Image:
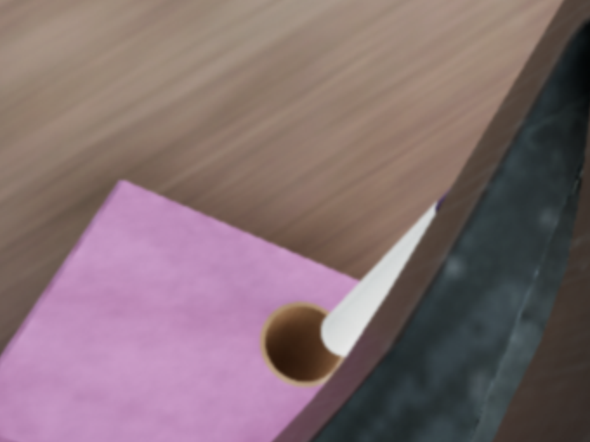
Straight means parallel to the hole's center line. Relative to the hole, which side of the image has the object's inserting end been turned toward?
Left
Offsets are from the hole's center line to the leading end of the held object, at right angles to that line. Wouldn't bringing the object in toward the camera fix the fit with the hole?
Yes
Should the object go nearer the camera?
Yes
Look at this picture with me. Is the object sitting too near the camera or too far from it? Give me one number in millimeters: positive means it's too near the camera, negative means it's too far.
-3 mm
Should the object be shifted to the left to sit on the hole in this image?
Yes
